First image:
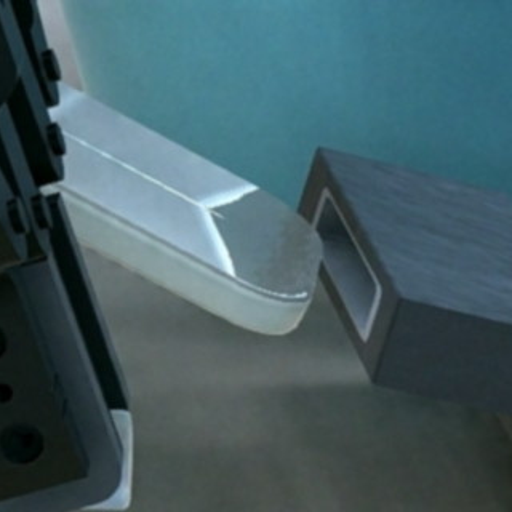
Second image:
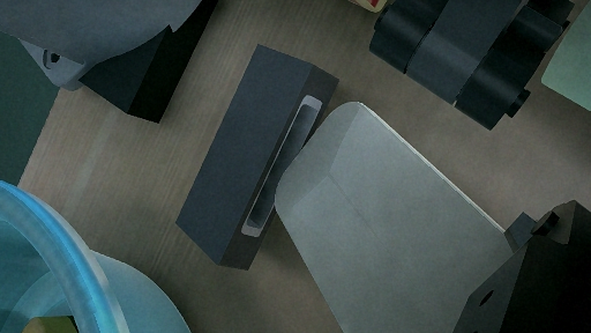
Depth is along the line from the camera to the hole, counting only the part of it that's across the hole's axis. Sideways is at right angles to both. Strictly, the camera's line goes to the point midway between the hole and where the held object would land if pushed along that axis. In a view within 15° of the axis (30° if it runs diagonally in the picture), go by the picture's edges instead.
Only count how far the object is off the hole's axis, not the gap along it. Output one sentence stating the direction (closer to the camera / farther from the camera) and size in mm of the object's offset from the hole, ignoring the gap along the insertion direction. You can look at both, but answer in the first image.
The object is 11 mm closer to the camera.

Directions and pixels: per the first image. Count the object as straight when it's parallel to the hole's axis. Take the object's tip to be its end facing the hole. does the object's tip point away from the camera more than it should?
no

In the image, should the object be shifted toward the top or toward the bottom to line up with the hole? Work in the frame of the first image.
Toward the top

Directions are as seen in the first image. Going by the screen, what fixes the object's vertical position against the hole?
Bring it higher

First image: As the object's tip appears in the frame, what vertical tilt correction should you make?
Tip tilted up

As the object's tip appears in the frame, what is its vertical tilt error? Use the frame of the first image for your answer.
Tip tilted down
